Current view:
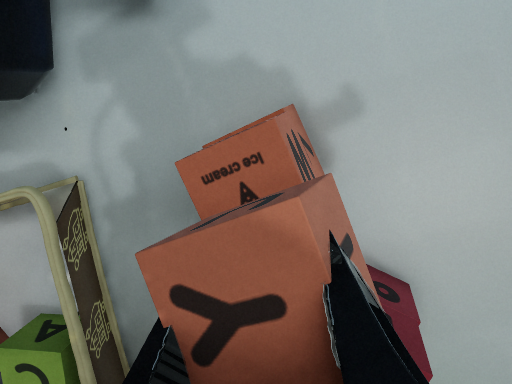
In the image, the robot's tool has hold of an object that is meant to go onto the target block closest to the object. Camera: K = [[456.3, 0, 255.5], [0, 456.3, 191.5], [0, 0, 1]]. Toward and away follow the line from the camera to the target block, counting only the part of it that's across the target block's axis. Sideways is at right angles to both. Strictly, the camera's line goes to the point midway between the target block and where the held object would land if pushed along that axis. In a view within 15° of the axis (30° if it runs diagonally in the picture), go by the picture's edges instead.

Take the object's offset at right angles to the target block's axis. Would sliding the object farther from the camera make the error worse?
Yes
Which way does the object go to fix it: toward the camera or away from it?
Toward the camera, 1.6 mm.
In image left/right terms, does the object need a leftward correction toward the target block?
Yes
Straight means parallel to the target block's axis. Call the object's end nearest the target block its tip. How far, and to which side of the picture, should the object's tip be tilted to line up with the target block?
9° to the left
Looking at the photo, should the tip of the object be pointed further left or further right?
It should be pointed further left.
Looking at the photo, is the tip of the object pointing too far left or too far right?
It's pointing too far right.
